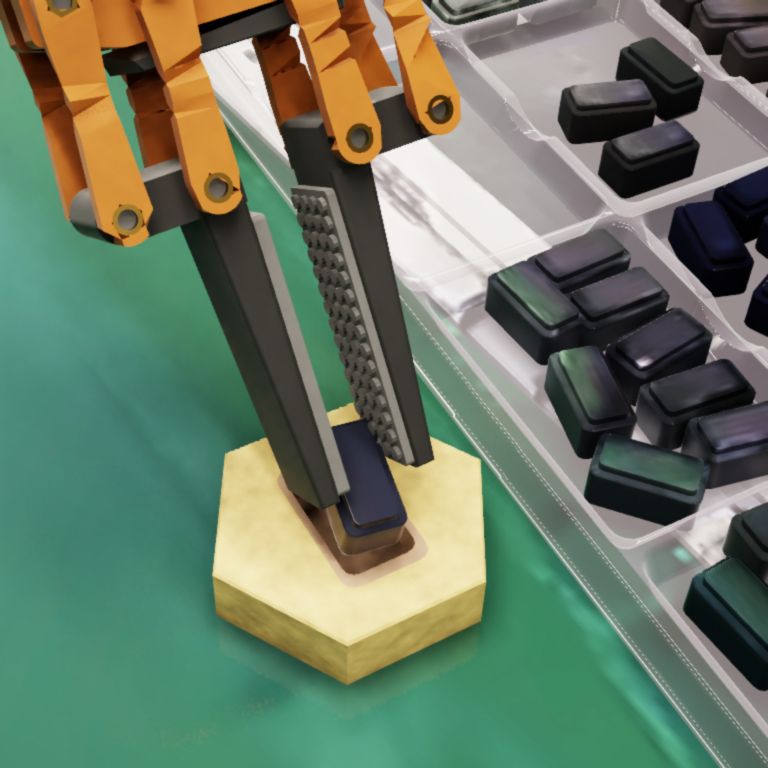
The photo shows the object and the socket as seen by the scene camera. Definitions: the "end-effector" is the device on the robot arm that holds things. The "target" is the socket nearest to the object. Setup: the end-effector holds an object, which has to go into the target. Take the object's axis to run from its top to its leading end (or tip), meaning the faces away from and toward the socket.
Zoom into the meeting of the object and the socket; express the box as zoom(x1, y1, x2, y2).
zoom(210, 410, 460, 660)
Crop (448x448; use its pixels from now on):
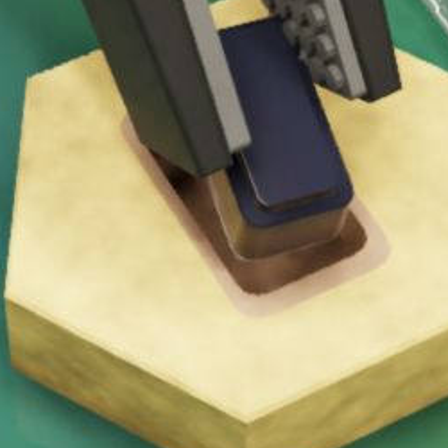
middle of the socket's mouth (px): (253, 186)
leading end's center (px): (256, 157)
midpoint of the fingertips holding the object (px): (261, 91)
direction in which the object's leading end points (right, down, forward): [-0.14, 0.49, 0.86]
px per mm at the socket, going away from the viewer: 6.2
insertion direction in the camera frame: [-0.03, 0.67, 0.74]
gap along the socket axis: 5.9 mm
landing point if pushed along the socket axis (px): (256, 186)

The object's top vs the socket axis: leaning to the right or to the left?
right

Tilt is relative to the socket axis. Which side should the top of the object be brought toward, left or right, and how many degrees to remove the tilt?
Left, 7°

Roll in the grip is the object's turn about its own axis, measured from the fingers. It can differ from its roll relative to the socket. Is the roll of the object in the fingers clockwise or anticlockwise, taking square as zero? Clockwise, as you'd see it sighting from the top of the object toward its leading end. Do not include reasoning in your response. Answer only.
clockwise

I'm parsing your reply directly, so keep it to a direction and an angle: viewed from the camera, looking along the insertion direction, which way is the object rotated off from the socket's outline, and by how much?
clockwise 9°

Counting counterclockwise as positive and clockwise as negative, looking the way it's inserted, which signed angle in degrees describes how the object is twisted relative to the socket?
-9°

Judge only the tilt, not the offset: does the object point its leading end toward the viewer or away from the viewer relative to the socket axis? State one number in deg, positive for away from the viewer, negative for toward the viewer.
13

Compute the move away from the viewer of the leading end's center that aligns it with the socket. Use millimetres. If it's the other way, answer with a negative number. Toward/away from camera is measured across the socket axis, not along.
0.0
